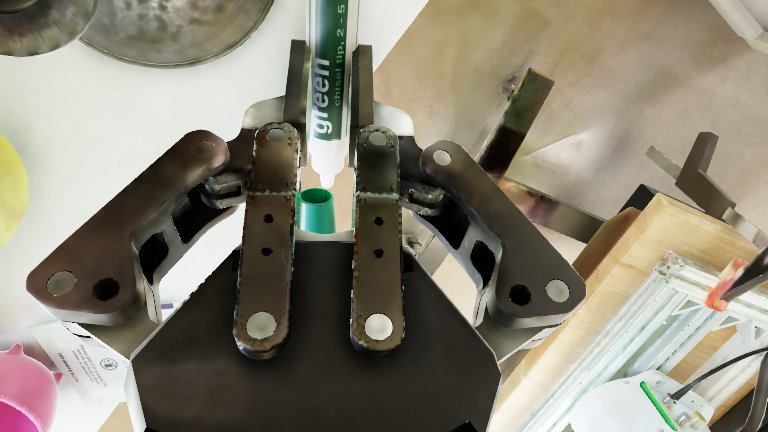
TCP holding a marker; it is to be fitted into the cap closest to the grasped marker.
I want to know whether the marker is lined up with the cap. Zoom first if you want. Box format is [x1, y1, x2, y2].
[280, 120, 390, 230]
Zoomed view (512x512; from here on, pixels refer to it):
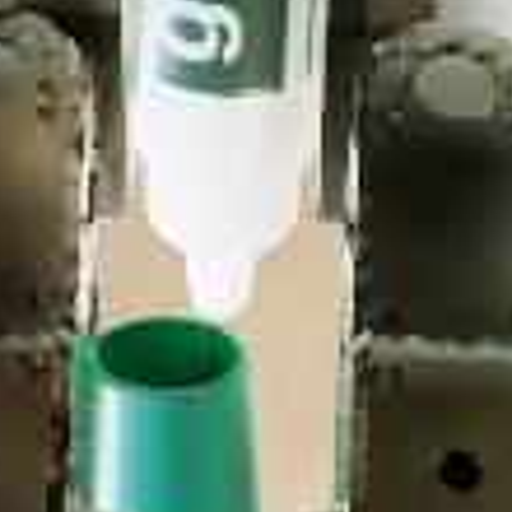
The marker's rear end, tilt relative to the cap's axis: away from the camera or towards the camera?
Towards
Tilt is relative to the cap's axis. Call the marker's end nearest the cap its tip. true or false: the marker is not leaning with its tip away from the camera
false
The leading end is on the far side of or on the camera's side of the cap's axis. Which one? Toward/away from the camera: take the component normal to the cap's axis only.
Camera's side
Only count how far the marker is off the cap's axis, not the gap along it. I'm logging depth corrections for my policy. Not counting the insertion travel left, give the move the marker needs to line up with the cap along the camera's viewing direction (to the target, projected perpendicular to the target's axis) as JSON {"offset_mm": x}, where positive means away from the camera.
{"offset_mm": 2.1}
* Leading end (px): [218, 316]
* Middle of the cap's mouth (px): [167, 353]
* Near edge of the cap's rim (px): [166, 390]
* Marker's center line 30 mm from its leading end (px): [229, 42]
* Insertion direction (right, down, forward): [-0.07, 0.85, 0.53]
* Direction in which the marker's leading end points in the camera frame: [-0.11, 0.70, 0.70]
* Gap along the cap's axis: 5.2 mm
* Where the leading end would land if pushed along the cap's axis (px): [217, 366]
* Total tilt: 13 degrees
